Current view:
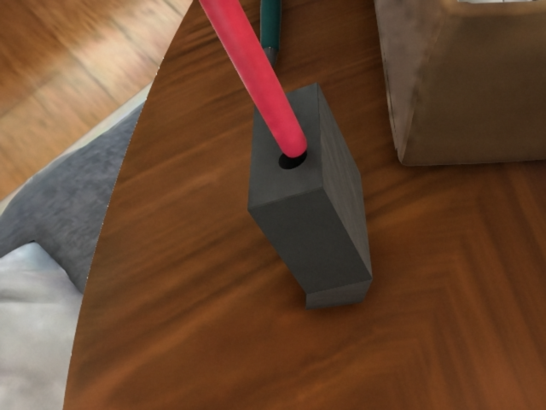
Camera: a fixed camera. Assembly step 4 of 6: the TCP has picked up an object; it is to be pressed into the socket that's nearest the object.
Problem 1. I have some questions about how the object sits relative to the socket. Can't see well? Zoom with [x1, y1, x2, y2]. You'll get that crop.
[240, 40, 380, 180]
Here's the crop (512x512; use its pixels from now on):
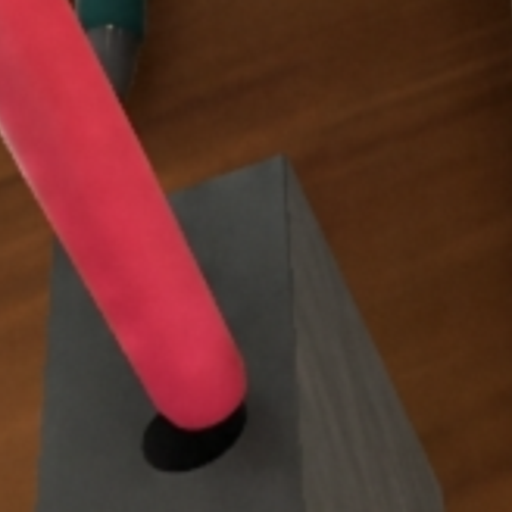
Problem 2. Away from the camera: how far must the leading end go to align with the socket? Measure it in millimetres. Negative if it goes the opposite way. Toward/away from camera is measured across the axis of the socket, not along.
-0.3
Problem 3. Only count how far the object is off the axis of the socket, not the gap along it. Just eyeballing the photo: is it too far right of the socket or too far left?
It's too far right.
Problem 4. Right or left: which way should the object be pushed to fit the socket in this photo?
It should be pushed to the left.
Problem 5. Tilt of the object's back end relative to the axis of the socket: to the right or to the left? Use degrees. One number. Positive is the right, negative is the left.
1.0
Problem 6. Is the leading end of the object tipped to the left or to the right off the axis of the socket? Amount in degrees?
Left, 1.0 degrees
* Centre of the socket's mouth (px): x=194, y=429
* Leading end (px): x=210, y=405
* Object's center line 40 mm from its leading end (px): x=25, y=52
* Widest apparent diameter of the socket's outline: 114 px
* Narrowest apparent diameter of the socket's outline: 72 px
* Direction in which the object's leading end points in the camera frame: [0.39, 0.63, 0.67]
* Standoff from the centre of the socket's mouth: 1.3 mm
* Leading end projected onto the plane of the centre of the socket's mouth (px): x=215, y=415
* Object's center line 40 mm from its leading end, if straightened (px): x=16, y=54
